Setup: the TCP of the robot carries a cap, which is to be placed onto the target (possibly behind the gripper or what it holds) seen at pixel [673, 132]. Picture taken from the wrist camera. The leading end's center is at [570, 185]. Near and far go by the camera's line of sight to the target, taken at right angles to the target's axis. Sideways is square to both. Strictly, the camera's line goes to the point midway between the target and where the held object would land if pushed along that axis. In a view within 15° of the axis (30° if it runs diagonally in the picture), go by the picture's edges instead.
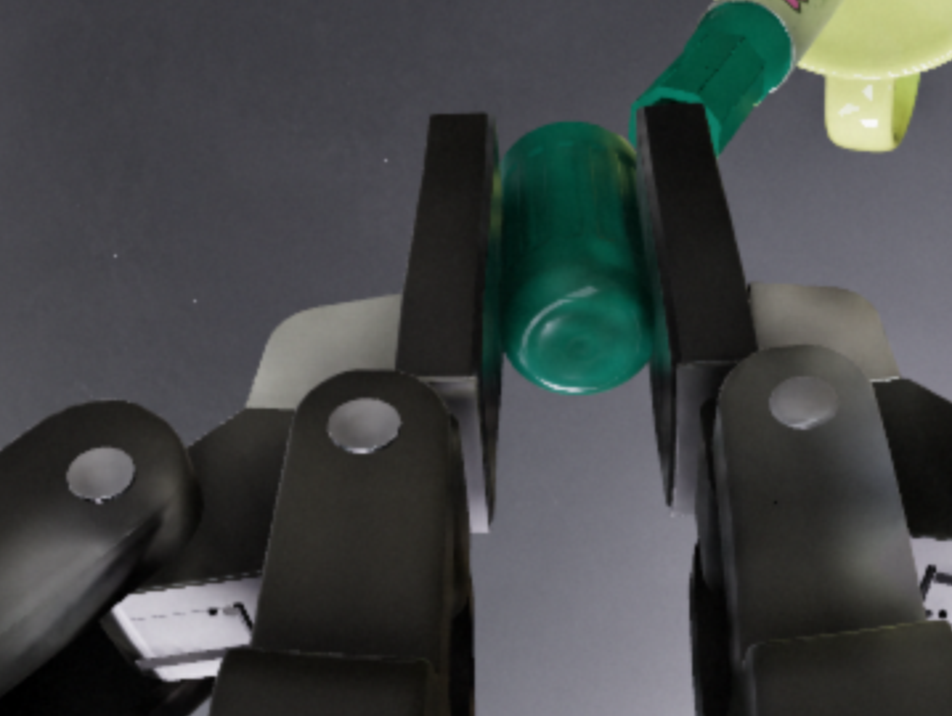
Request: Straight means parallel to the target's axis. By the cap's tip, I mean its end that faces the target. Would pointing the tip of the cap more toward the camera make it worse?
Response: No

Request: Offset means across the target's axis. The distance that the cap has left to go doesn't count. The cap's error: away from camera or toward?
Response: Away from the camera.

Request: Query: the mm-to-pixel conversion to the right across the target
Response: 7.7

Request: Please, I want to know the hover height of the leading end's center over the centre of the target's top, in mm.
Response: 18.5 mm

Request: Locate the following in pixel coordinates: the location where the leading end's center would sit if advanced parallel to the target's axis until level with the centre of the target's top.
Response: [629, 123]

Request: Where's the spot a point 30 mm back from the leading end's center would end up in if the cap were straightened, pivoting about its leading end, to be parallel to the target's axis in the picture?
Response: [437, 316]

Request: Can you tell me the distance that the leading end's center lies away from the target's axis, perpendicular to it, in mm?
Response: 6.0 mm
